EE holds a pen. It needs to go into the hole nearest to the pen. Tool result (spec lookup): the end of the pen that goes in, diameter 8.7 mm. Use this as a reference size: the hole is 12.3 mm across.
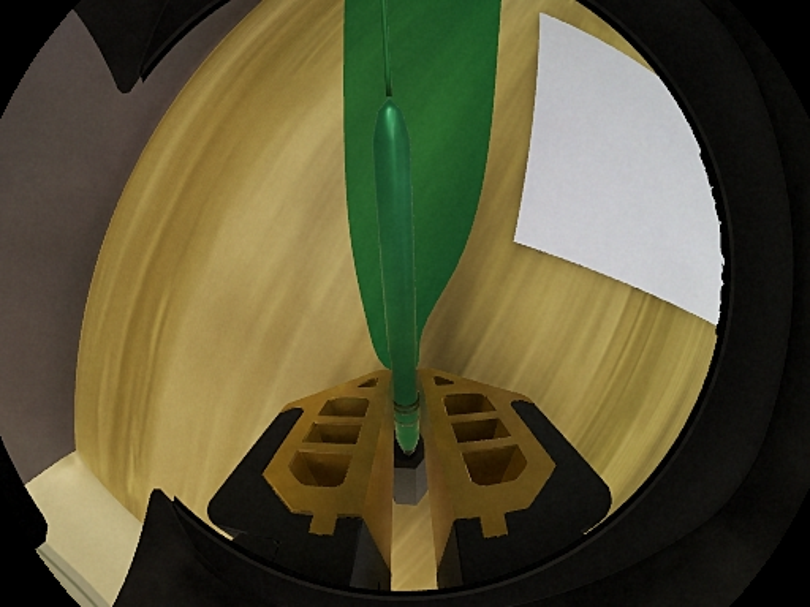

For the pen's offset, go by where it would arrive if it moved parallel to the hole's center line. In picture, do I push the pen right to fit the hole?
No

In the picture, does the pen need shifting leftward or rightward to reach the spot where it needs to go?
It needs shifting leftward.

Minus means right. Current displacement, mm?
-1.8 mm

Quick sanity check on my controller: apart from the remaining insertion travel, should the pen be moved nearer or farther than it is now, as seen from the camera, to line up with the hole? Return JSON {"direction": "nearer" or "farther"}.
{"direction": "farther"}

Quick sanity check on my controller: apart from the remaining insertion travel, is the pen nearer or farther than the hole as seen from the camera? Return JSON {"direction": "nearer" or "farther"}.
{"direction": "nearer"}
